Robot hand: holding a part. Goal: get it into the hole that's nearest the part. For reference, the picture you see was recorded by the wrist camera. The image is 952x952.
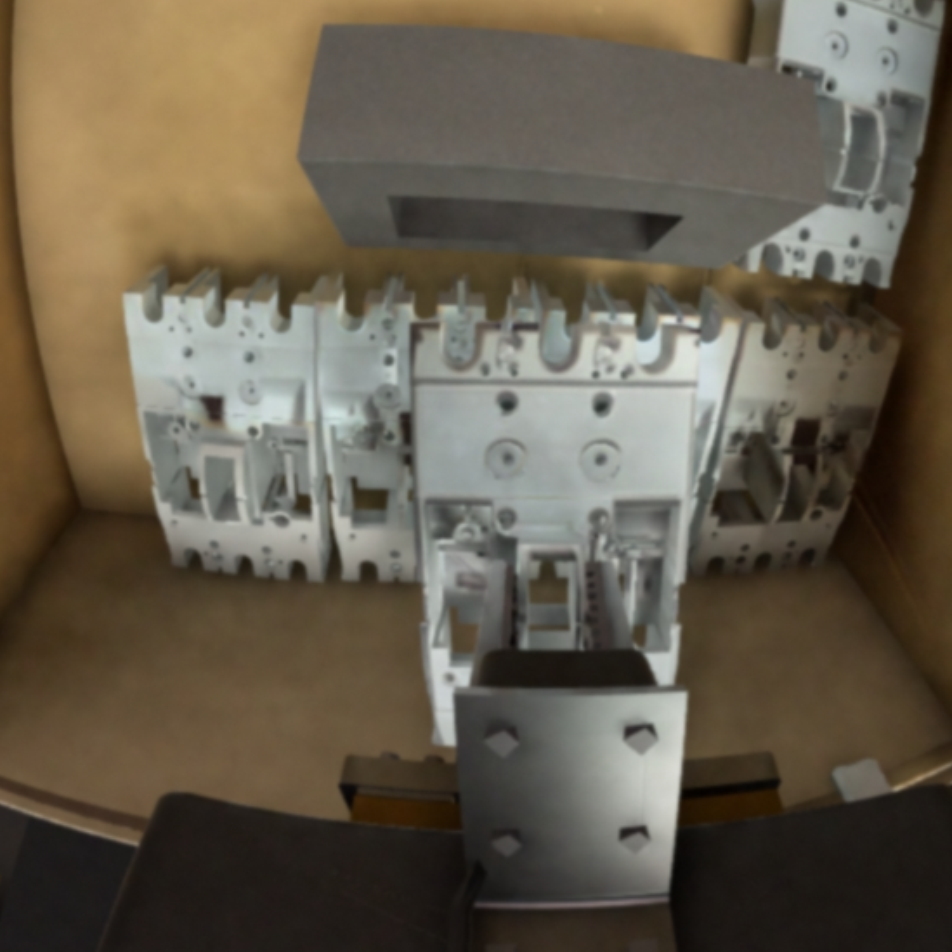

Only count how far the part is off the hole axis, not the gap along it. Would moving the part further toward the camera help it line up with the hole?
Yes
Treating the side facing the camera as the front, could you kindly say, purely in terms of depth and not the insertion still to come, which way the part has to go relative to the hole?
Toward the front
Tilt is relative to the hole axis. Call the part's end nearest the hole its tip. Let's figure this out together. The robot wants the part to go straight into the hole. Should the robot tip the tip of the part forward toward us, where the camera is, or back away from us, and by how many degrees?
Back away from us, 11.9 degrees.
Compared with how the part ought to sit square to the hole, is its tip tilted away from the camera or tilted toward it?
Toward it
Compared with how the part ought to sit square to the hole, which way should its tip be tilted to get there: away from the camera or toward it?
Away from the camera
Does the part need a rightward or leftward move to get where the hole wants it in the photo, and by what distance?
Leftward, 7.3 mm
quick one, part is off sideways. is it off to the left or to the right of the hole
to the right
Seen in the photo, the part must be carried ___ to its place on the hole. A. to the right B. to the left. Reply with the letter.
B
